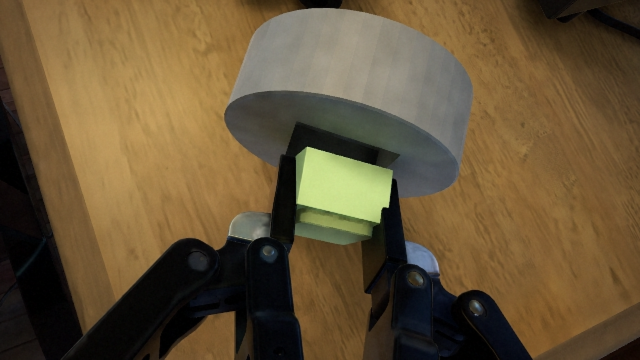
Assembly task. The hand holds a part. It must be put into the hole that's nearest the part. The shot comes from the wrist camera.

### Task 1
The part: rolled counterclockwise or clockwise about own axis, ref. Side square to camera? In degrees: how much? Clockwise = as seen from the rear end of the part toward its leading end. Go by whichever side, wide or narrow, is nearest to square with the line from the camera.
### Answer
20 degrees clockwise
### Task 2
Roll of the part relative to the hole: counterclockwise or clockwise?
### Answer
Clockwise
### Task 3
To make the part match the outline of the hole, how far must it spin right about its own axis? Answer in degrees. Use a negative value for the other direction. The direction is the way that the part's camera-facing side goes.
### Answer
-11
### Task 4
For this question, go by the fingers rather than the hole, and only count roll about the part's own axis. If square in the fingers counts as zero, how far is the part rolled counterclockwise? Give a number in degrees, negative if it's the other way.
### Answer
-8
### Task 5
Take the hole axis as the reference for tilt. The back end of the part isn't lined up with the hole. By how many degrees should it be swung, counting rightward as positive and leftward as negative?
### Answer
-6°
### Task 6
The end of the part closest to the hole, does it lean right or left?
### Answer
It leans left.
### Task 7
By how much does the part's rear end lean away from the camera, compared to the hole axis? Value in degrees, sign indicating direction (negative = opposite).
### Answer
1
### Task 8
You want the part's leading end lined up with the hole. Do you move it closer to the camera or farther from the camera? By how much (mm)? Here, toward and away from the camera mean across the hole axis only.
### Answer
2 mm farther
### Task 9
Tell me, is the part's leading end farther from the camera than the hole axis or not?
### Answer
No
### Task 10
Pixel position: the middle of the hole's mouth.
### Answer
(337, 155)
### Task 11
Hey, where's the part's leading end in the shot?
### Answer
(333, 169)
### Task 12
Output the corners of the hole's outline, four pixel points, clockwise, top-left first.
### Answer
(296, 121), (401, 154), (371, 182), (284, 155)
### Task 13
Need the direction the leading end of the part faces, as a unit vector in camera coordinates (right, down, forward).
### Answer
[0.15, -0.95, 0.28]
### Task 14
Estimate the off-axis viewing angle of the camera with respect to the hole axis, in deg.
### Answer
69
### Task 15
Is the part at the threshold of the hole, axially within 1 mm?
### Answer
No
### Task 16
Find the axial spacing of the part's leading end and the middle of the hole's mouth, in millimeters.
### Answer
7
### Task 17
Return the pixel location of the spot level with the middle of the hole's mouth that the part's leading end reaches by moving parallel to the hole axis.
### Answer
(338, 152)
